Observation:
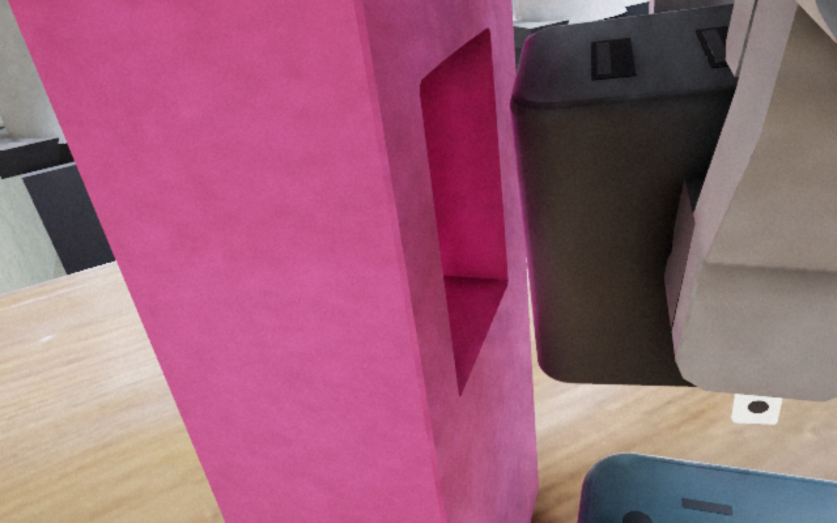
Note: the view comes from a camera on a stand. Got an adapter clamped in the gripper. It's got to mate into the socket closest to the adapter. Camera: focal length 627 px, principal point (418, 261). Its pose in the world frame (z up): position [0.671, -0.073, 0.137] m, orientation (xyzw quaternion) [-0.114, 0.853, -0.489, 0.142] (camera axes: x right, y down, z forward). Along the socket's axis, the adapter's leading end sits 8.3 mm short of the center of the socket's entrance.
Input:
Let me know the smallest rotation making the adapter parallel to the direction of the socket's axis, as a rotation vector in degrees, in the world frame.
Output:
[0, -2, -6]

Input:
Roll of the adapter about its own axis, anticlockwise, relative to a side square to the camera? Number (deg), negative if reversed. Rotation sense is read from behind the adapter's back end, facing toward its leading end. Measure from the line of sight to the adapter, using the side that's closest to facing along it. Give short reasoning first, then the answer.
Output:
Across its leading end, its midline runs from (515, 63) to (541, 318)
Square to the camera, that would run from (524, 57) to (535, 353)
So it's rolled about 32° anticlockwise
Answer: 32

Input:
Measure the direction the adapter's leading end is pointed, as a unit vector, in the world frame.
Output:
[0.99, 0.11, -0.03]

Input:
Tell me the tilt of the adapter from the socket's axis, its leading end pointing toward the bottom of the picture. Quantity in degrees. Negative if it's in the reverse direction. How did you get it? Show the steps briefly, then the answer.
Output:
Leading end at (530, 208)
10 mm back along its center line: (601, 204)
If it were straight, that would be at (601, 209)
The difference has a component of 5.3 px toward the top of the picture
At about 7.15 px/mm, that's 5.3 / 7.15 = 0.7 mm
Its back end leans asin(0.7 / 10) = 4° that way, so its leading end points toward the bottom of the picture
Answer: 4

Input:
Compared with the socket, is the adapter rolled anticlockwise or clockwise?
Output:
Anticlockwise

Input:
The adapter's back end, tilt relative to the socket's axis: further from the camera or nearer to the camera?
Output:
Further

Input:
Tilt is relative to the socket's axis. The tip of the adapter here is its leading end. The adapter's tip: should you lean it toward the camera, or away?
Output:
away
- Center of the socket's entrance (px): (475, 207)
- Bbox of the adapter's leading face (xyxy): [505, 30, 545, 377]
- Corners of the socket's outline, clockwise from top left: (417, 80), (489, 24), (508, 282), (459, 399)
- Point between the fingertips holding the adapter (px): (712, 245)
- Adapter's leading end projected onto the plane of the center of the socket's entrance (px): (474, 206)
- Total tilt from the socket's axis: 7°
